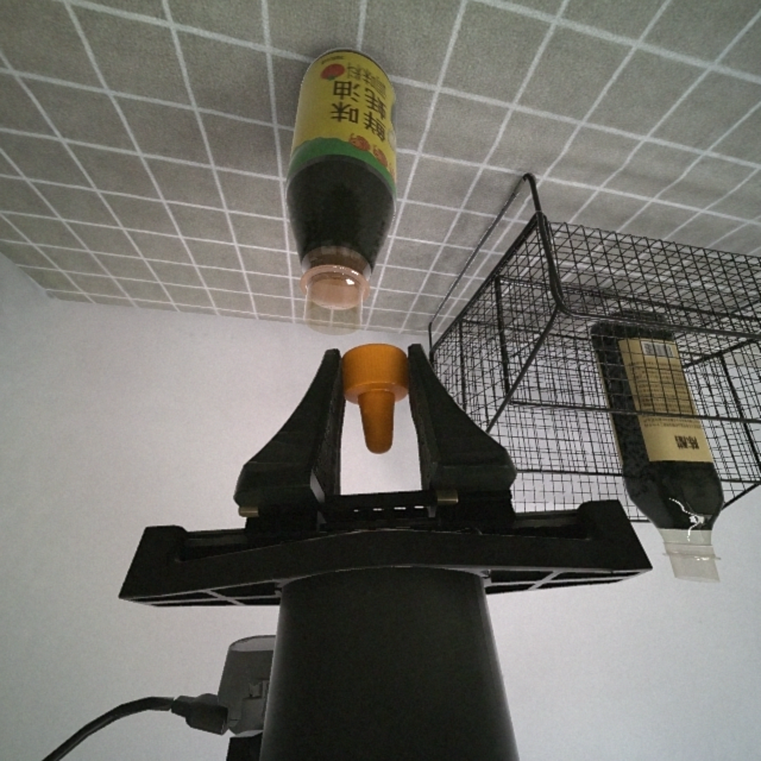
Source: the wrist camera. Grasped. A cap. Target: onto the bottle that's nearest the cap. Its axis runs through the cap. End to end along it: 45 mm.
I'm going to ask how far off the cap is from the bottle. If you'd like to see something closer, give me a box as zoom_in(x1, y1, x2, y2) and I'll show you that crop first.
zoom_in(200, 190, 480, 470)
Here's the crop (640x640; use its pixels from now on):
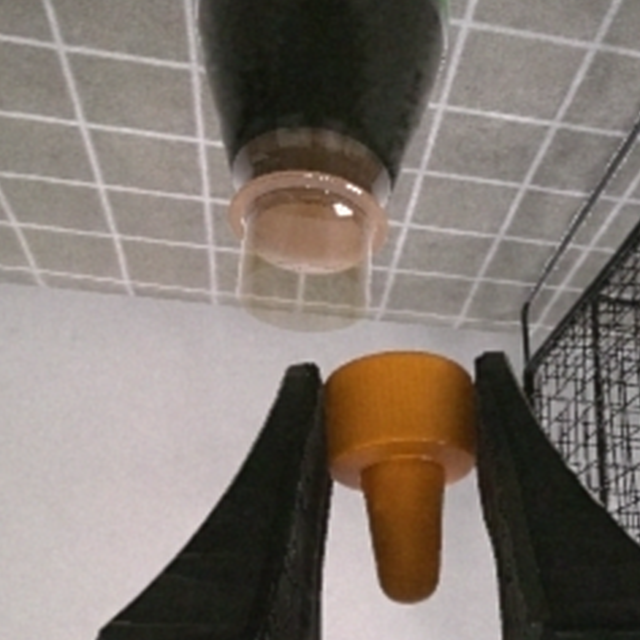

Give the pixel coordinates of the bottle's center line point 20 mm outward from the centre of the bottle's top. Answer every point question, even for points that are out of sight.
(301, 327)

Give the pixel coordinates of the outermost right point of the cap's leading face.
(472, 387)

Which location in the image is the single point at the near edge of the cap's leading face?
(403, 349)

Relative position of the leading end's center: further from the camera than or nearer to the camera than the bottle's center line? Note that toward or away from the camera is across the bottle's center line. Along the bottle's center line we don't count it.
Further

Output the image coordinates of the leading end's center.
(397, 388)

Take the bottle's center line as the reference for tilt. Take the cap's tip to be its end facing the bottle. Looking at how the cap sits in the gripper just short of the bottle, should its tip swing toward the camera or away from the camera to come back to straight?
Its tip should swing 4° toward the camera.

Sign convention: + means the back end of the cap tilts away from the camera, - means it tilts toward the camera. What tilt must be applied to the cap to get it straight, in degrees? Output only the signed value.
+4

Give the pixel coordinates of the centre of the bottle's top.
(308, 238)

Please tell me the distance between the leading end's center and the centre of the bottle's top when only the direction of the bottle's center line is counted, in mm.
24.9 mm

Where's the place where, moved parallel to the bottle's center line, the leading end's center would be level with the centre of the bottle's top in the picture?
(400, 284)

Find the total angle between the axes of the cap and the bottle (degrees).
6°
